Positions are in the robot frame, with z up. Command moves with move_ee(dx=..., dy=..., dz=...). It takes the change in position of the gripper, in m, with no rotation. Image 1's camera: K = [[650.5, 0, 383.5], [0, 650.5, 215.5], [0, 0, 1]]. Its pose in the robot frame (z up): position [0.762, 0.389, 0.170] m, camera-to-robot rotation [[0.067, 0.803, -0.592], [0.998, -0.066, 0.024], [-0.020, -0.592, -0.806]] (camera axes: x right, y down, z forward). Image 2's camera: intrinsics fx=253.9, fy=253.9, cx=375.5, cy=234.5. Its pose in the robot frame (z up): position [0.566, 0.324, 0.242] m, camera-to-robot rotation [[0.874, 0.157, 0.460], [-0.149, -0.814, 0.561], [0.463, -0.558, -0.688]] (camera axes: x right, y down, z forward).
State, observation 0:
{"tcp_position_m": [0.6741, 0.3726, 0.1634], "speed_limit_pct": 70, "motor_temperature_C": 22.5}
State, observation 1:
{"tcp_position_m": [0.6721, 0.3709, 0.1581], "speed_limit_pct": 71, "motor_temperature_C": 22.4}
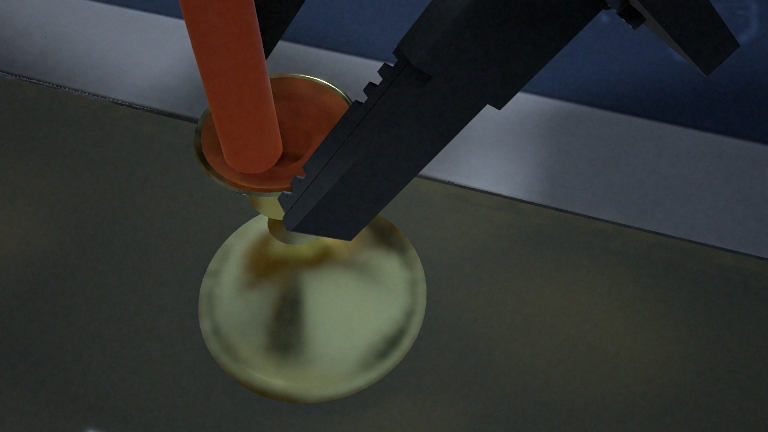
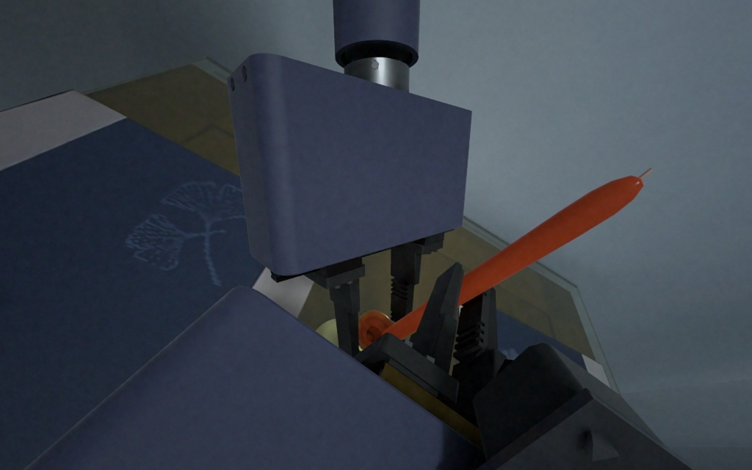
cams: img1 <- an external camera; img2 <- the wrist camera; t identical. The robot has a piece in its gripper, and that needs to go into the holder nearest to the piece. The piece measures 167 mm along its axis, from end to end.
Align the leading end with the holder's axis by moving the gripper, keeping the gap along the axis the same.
move_ee(dx=-0.0081, dy=0.0042, dz=0.0000)
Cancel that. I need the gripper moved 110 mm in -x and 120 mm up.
move_ee(dx=-0.1100, dy=0.0000, dz=0.1200)
